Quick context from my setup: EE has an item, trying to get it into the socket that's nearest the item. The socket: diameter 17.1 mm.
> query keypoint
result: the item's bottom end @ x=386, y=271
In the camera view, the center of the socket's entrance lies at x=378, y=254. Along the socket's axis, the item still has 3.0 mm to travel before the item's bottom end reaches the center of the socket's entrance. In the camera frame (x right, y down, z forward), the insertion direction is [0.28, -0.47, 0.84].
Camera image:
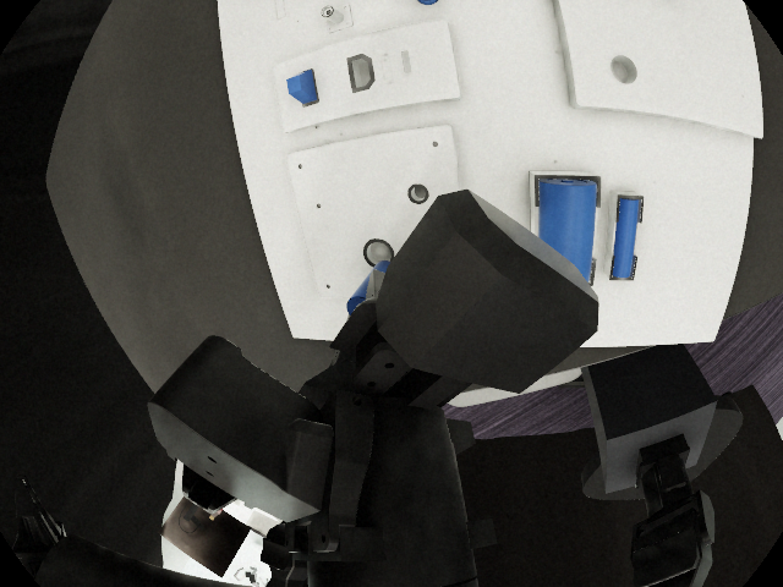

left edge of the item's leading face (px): x=374, y=269
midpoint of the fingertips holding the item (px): x=372, y=287
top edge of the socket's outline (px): x=378, y=242
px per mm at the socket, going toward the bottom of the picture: 1.4
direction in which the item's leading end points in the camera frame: [0.27, -0.47, 0.84]
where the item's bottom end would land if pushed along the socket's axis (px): x=387, y=269

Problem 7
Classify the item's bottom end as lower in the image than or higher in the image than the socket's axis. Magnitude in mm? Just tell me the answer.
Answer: 10 mm lower

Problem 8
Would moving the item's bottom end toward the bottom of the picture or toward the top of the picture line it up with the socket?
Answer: up
